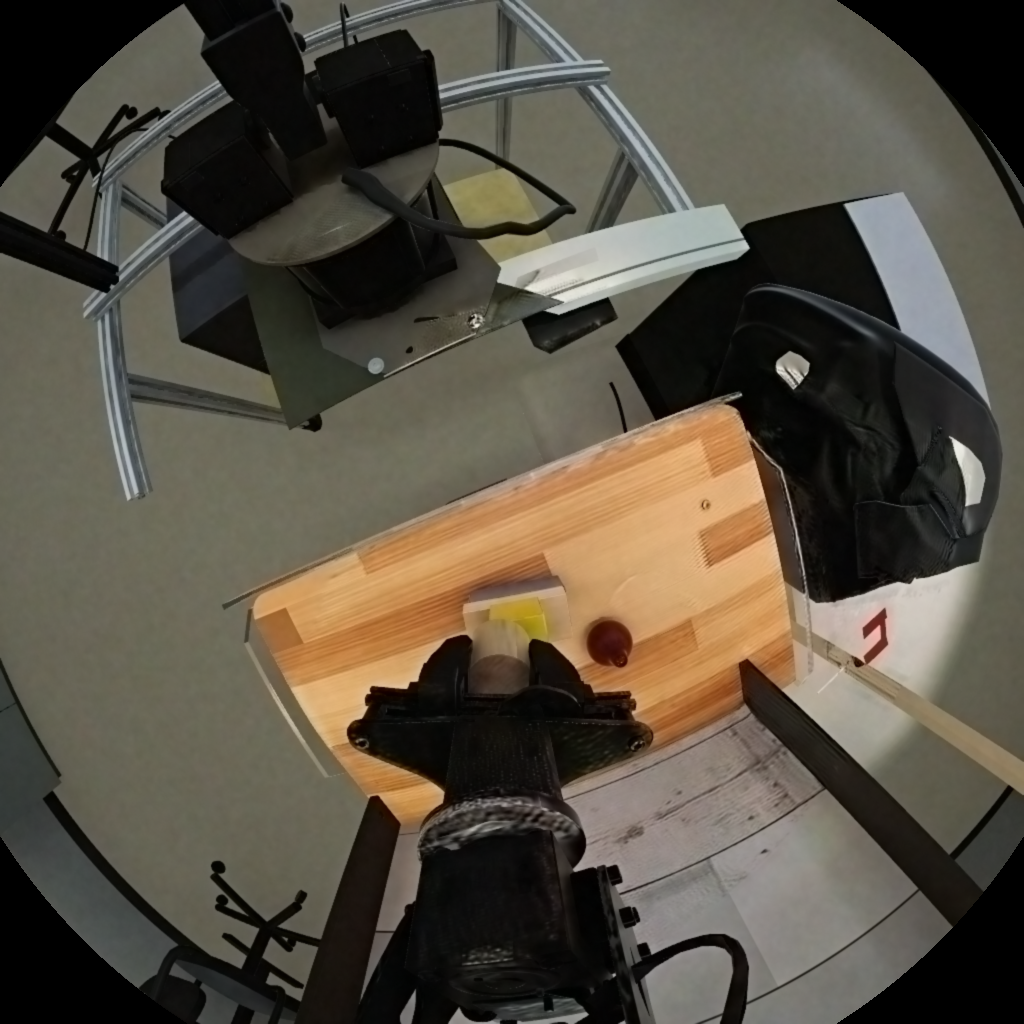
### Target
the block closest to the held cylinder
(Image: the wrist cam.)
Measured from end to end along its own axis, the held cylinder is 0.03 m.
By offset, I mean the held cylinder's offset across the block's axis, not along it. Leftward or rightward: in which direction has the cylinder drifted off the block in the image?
Leftward
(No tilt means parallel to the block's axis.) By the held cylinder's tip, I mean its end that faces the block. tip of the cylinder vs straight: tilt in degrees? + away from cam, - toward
-9.5°
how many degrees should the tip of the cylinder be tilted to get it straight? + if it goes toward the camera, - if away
-9.5°
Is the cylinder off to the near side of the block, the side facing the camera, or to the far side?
near
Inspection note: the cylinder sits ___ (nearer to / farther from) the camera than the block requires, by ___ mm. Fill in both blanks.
Nearer to, 4 mm
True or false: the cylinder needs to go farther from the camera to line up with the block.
True
